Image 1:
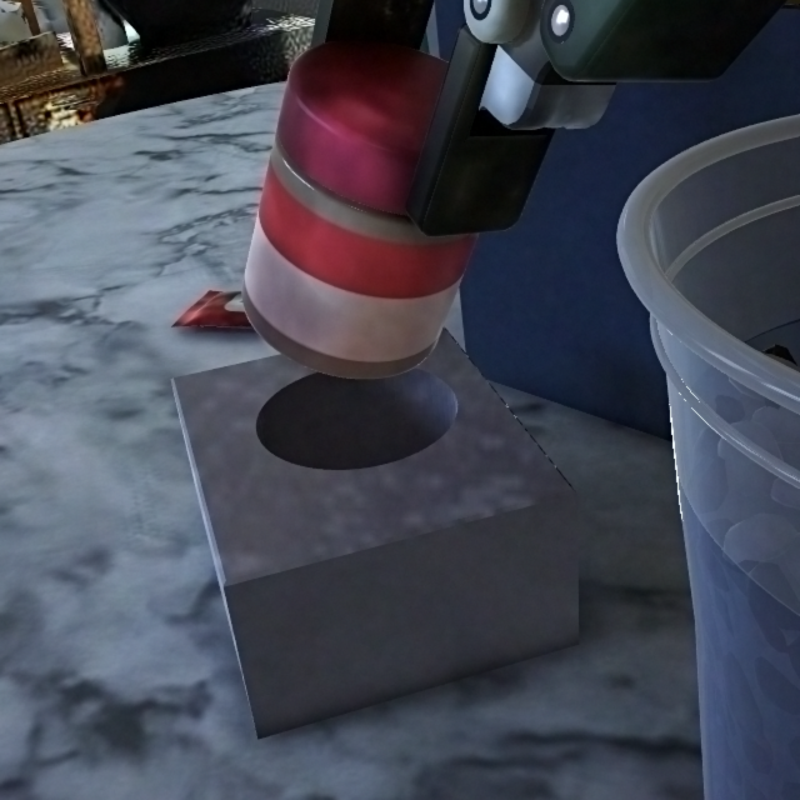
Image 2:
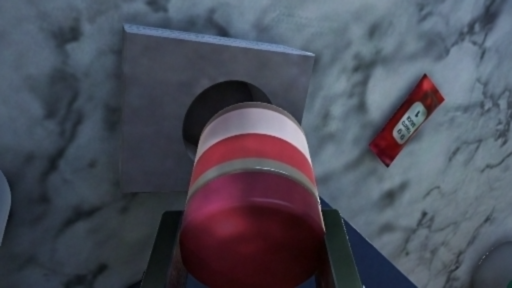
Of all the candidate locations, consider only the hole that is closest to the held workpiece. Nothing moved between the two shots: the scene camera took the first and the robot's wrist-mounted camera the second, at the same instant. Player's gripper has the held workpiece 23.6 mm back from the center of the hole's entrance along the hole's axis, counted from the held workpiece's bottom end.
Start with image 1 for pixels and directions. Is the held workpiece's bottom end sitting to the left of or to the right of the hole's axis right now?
left
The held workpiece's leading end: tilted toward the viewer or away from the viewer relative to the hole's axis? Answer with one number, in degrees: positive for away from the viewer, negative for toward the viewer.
14
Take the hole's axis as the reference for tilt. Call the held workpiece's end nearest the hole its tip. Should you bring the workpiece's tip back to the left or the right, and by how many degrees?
The right, 19°
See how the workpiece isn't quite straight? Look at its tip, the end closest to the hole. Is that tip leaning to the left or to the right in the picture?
Left
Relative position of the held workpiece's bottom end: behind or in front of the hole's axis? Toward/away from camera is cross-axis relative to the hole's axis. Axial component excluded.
behind
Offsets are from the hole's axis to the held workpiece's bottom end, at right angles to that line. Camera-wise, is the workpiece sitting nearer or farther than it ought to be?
farther
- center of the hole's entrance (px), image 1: [356, 412]
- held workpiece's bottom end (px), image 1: [339, 316]
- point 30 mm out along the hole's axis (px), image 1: [340, 292]
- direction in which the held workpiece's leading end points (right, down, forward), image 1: [-0.26, 0.71, 0.65]
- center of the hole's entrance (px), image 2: [231, 129]
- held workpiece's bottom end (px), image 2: [252, 146]
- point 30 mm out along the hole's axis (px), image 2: [253, 153]
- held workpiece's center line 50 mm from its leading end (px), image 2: [252, 244]
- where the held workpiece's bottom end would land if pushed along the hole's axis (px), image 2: [235, 128]
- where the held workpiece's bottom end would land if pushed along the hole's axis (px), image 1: [352, 408]
